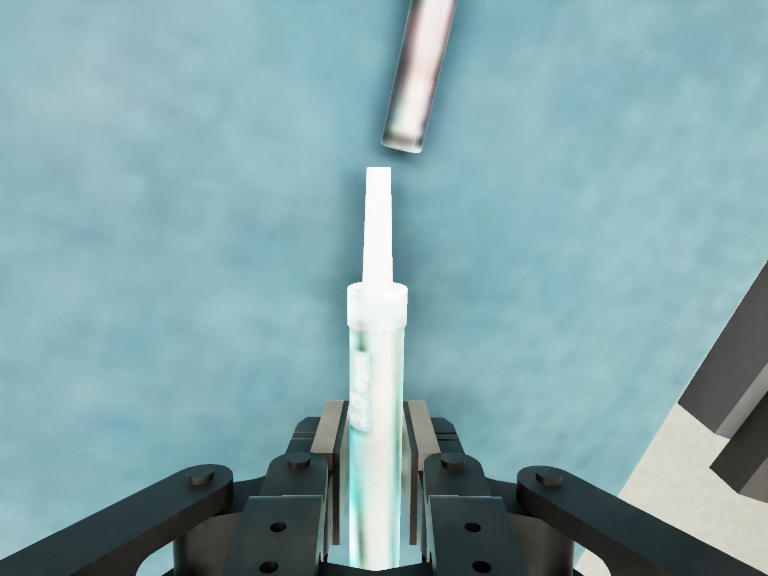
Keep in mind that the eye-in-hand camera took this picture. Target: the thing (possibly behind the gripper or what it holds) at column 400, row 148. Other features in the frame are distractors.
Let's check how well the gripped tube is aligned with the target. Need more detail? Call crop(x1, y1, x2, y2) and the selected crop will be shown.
crop(300, 100, 470, 270)
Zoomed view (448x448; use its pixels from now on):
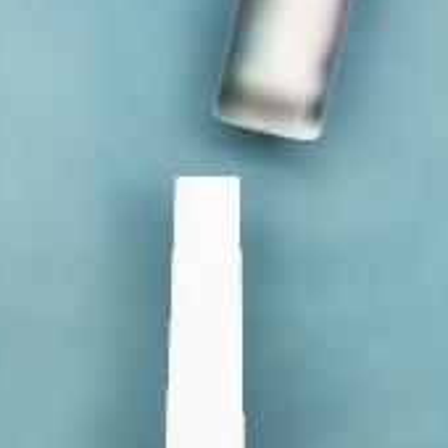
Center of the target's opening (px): (264, 128)
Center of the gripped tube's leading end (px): (207, 177)
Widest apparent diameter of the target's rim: 92 px
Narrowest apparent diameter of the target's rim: 7 px
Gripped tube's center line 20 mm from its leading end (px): (205, 385)
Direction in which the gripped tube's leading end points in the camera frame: [0.01, -0.98, -0.21]
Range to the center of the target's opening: 14.4 cm
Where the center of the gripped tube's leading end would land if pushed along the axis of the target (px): (219, 124)
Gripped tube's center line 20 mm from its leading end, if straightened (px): (164, 375)

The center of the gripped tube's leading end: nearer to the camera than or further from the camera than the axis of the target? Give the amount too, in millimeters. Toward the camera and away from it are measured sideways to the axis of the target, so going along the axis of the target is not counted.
Hard to tell from this view: probably between 21.0 mm nearer and 7.0 mm nearer. I'd look again from closer, or from another side.

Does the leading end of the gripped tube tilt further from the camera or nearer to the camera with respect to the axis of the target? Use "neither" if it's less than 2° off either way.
Further

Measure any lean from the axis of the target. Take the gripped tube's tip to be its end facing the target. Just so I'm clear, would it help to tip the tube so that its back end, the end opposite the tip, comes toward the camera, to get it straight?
No

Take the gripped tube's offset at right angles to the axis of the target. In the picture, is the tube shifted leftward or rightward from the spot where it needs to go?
It's shifted leftward.

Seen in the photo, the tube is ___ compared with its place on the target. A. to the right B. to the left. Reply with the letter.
B

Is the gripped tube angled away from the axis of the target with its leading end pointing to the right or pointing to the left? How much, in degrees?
Left, 12°

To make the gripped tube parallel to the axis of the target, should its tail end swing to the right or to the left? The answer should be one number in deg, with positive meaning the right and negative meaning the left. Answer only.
-12
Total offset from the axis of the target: 9.8 mm
